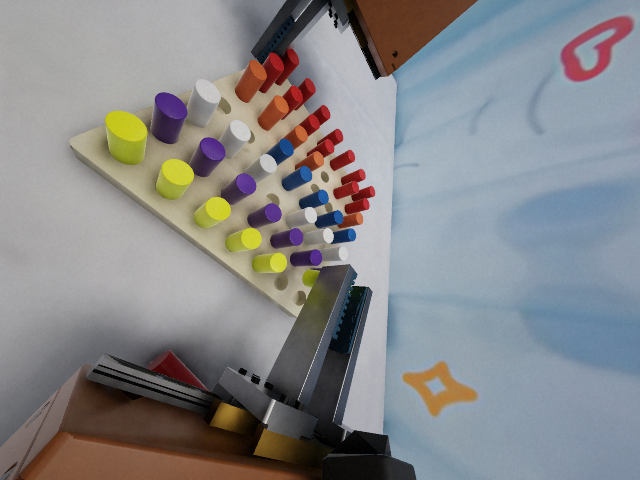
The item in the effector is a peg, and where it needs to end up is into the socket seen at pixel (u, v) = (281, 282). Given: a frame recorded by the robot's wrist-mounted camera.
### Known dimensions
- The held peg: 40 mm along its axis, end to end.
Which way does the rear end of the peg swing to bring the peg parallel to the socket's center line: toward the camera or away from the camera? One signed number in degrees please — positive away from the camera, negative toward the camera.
4
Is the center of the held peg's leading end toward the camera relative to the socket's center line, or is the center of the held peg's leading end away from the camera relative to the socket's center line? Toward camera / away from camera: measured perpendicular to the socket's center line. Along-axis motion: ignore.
away
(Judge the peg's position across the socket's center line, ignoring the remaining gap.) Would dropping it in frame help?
Yes
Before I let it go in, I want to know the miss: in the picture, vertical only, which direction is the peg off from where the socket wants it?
Up
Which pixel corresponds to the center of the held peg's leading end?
[309, 278]
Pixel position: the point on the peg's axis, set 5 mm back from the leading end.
[312, 278]
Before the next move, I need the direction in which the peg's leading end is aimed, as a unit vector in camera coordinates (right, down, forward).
[-0.64, 0.02, 0.77]
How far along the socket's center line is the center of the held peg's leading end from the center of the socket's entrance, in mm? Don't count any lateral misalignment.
27.4 mm
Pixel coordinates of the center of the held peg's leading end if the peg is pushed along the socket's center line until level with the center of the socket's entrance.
[289, 277]
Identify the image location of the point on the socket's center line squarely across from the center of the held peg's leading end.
[300, 283]
